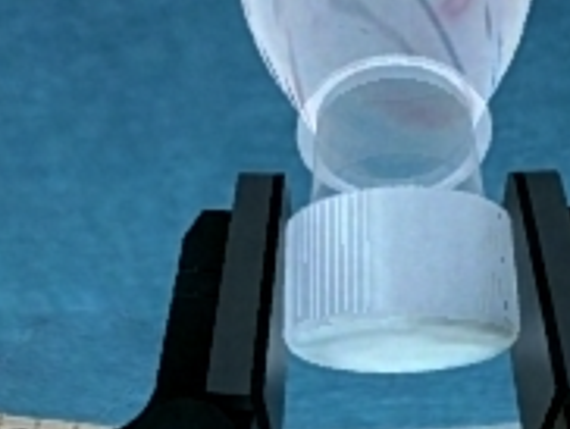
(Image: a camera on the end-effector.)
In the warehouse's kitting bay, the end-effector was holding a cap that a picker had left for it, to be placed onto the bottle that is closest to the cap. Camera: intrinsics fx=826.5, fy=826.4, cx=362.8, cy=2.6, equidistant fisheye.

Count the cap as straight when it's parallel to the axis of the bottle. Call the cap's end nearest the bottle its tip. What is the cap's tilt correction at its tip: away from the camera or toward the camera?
The tip needs 19° away from the camera.
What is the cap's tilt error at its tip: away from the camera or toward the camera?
The tip is off by 19° toward the camera.
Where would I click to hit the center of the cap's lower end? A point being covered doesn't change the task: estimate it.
[398, 231]
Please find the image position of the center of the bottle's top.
[394, 139]
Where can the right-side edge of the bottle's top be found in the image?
[492, 134]
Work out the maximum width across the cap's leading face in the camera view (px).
225 px
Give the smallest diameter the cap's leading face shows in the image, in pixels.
84 px
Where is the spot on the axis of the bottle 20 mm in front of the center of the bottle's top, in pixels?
[398, 232]
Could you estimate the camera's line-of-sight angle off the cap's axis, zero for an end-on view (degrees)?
68°
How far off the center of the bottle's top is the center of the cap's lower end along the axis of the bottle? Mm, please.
20.0 mm
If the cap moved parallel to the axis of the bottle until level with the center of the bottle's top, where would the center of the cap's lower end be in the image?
[394, 138]
